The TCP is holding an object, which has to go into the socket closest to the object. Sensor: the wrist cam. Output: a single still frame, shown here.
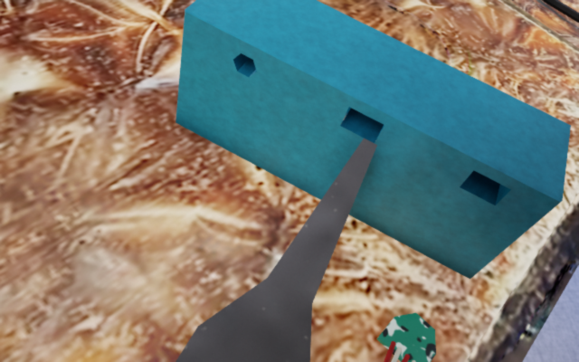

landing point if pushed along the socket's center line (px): (375, 131)
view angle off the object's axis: 49°
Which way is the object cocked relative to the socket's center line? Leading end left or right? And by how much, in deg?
1° right
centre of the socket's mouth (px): (361, 125)
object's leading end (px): (367, 147)
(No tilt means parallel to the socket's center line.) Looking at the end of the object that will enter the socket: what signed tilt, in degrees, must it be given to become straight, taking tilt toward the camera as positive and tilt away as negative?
-5°
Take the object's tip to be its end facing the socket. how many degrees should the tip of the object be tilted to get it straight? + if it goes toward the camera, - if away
-5°
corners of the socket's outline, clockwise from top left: (349, 106), (384, 125), (374, 143), (340, 125)
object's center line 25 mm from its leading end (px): (330, 216)
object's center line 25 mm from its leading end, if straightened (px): (334, 212)
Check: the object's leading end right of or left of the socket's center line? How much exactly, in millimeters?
4 mm right
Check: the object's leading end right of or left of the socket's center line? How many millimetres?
4 mm right
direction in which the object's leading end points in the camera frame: [0.45, -0.71, 0.55]
